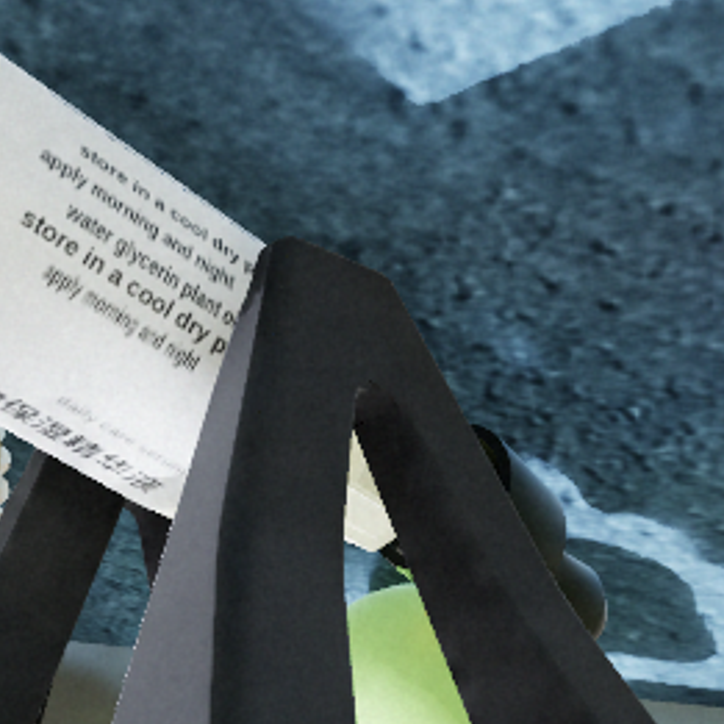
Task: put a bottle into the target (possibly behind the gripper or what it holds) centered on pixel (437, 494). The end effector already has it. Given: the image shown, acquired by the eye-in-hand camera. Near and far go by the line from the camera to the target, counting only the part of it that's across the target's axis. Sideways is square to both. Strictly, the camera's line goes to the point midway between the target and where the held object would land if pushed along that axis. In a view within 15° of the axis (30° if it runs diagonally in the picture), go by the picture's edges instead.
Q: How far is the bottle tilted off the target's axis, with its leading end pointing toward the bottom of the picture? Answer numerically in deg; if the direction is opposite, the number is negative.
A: -7

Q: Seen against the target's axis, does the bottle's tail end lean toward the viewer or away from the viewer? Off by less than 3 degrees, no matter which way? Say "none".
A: away
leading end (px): (385, 490)
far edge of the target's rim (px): (401, 462)
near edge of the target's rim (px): (478, 529)

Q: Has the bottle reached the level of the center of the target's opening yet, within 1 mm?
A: no
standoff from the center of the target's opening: 6.3 mm
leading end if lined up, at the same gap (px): (405, 464)
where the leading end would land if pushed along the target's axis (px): (419, 519)
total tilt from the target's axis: 9 degrees
